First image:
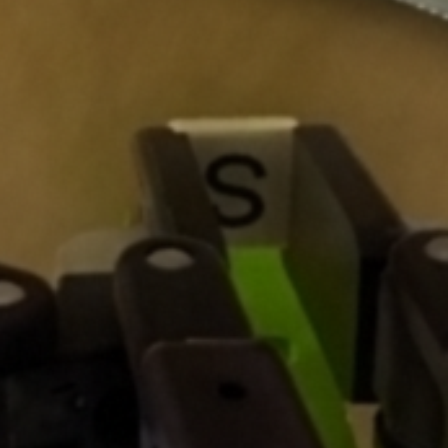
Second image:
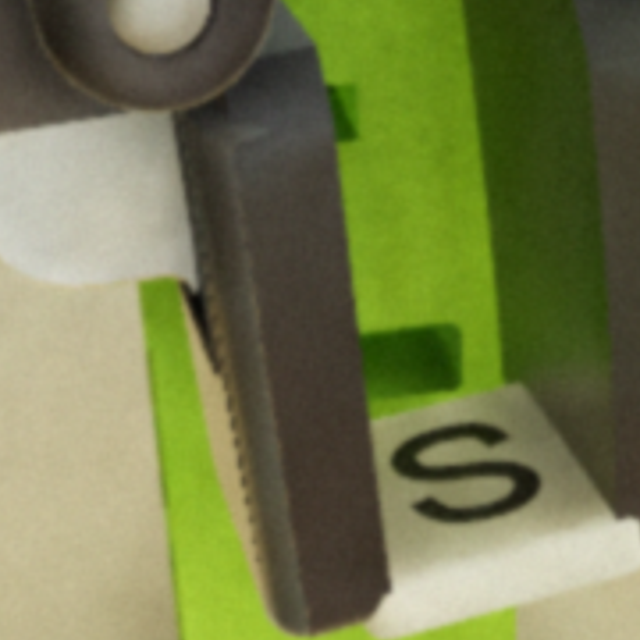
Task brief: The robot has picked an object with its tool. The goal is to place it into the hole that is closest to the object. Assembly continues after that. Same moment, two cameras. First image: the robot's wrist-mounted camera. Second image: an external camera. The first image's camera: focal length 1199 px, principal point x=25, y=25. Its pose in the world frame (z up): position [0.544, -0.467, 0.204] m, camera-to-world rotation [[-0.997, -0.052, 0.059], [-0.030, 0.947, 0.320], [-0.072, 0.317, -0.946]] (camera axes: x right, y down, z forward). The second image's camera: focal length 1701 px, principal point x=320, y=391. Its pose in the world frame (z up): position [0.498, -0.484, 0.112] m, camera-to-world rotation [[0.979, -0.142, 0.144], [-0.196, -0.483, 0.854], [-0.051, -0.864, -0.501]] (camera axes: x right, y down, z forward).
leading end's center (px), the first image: x=229, y=243
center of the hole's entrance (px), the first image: x=228, y=343
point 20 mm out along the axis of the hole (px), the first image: x=245, y=228
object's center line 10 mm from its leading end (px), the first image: x=232, y=180
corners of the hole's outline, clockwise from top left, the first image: x=161, y=324, x=292, y=338, x=298, y=363, x=162, y=348
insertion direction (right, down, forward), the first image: [-0.07, 0.94, 0.32]
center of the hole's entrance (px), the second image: x=341, y=370
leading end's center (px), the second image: x=425, y=429
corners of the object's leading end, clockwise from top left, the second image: x=294, y=435, x=546, y=368, x=552, y=423, x=304, y=489
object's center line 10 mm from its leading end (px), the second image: x=468, y=504
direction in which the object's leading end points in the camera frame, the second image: [-0.23, -0.48, 0.84]
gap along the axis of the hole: 20 mm
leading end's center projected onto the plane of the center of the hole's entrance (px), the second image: x=374, y=303
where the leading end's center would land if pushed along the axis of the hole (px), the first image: x=211, y=363
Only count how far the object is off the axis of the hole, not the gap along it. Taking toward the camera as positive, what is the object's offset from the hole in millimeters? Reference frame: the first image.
6 mm
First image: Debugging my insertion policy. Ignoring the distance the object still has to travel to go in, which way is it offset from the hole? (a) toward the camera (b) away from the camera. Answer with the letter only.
a
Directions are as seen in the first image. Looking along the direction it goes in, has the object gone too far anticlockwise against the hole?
Yes
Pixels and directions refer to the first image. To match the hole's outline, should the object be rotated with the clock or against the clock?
with
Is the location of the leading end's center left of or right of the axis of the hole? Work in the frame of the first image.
left
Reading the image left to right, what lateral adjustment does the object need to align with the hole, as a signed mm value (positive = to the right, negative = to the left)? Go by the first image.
+2 mm
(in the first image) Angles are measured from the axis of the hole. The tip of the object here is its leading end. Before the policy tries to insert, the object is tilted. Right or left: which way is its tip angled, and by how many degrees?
Right, 4.6 degrees
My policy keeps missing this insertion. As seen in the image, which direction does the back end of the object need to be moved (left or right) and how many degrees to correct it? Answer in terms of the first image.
Right, 4.6 degrees
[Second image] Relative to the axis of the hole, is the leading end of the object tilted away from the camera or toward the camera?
toward
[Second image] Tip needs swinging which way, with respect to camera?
Away from the camera.
